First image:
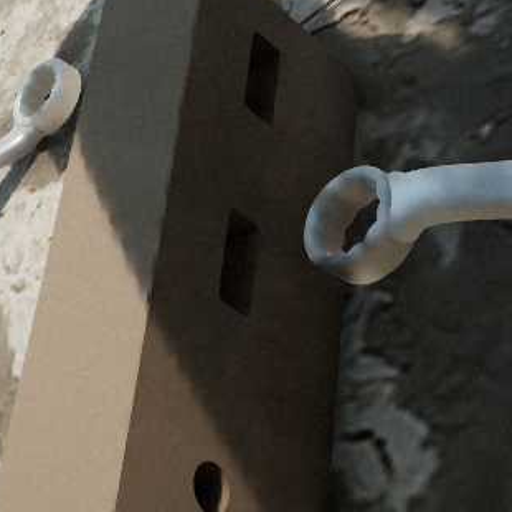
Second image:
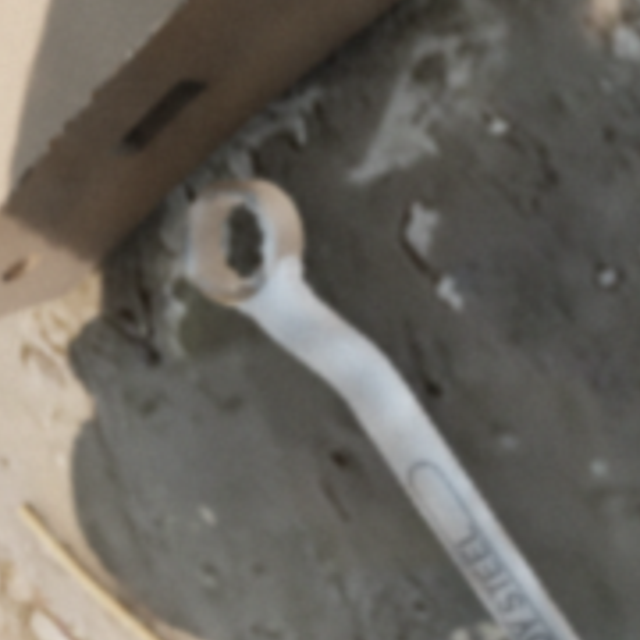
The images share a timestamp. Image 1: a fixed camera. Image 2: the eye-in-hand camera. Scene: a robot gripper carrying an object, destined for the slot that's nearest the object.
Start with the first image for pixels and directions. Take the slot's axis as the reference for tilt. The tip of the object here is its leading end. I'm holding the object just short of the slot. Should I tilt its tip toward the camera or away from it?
Toward the camera.
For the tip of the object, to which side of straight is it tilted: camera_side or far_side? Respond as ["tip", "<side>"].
["tip", "far_side"]
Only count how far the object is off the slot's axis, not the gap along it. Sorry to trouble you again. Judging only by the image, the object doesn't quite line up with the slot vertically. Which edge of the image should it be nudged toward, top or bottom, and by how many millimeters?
Top, 1 mm
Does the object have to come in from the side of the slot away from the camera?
Yes
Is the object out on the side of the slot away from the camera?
Yes
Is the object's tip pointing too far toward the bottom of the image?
Yes
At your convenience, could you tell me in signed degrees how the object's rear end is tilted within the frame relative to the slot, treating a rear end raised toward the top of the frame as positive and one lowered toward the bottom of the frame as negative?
+7°
